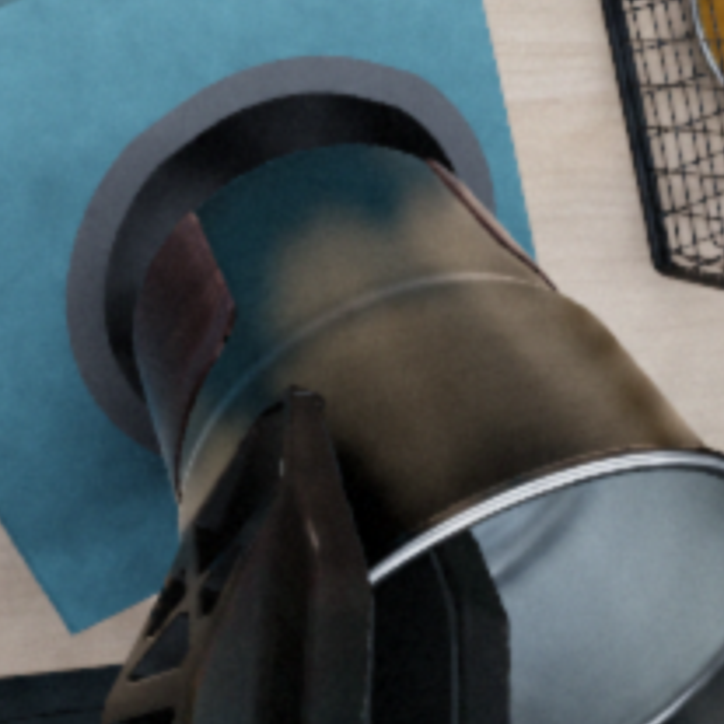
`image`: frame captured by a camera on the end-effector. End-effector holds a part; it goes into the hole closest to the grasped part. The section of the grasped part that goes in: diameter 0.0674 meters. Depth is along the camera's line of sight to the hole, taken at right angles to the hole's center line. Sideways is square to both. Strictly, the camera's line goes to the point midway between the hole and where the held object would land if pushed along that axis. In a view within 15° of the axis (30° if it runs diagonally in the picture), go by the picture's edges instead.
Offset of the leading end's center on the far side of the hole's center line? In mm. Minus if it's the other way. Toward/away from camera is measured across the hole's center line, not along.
-0.6
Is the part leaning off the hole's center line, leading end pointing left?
No
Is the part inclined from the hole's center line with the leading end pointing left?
No
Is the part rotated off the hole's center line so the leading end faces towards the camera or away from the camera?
Towards
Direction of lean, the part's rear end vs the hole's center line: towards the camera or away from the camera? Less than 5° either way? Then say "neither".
neither
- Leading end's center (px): (314, 300)
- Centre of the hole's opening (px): (295, 277)
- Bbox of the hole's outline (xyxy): [104, 93, 466, 444]
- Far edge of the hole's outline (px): (394, 384)
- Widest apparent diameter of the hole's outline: 393 px
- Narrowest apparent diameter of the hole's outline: 318 px
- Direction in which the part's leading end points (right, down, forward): [-0.33, -0.52, 0.79]
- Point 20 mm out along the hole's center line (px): (342, 327)
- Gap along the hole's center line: 10.0 mm
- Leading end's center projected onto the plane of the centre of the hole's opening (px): (292, 276)
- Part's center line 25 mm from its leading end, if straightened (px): (379, 370)
